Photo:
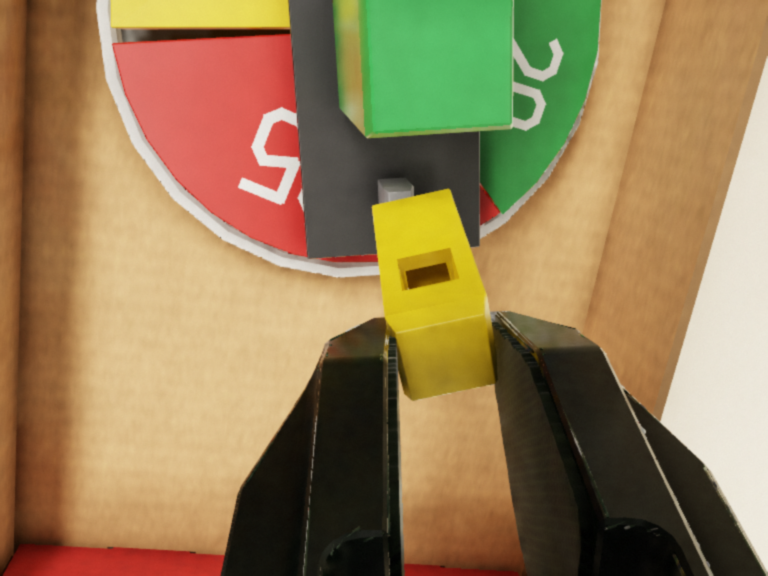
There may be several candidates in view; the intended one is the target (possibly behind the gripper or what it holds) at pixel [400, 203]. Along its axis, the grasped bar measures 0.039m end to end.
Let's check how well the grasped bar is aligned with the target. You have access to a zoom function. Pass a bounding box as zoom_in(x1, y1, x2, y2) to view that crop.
zoom_in(340, 140, 510, 310)
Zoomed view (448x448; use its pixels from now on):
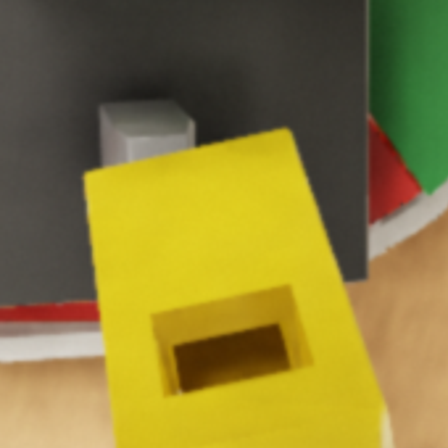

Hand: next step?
Swing the grasped bar's back end 3° right and 13° up in the image, pivoting on its leading end. Roll it 11° clockwise, as seen from its back end. Then slide it straight on.

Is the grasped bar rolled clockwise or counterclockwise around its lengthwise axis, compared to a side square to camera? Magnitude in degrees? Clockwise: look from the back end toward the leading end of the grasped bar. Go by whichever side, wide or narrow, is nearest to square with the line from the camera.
clockwise, 1°
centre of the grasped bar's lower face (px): (205, 240)
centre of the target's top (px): (159, 166)
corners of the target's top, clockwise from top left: (121, 132), (194, 128), (196, 200), (124, 205)
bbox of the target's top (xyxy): [121, 128, 196, 205]
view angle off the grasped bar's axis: 27°
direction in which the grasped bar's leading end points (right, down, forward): [-0.06, -0.51, 0.86]
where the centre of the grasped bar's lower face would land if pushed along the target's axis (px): (156, 172)
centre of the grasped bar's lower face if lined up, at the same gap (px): (208, 233)
